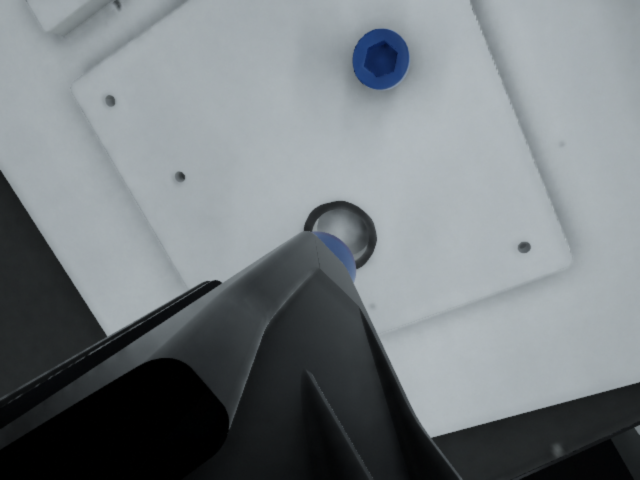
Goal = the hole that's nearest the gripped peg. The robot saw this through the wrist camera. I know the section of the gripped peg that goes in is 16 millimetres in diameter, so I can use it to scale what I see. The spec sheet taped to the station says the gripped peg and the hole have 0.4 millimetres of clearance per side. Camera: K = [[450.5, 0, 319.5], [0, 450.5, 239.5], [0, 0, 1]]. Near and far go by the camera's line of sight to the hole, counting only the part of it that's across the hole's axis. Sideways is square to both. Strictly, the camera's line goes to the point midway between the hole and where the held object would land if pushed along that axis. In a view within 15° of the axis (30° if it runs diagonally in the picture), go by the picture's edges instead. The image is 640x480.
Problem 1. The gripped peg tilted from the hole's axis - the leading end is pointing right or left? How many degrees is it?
right, 3°

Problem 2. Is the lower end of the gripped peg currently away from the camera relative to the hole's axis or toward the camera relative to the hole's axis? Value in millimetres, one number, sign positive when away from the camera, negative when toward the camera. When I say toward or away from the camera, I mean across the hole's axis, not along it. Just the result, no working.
-5.6
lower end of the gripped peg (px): (318, 268)
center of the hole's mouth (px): (339, 237)
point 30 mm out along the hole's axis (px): (319, 274)
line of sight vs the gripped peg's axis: 21°
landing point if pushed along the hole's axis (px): (346, 219)
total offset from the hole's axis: 5.7 mm
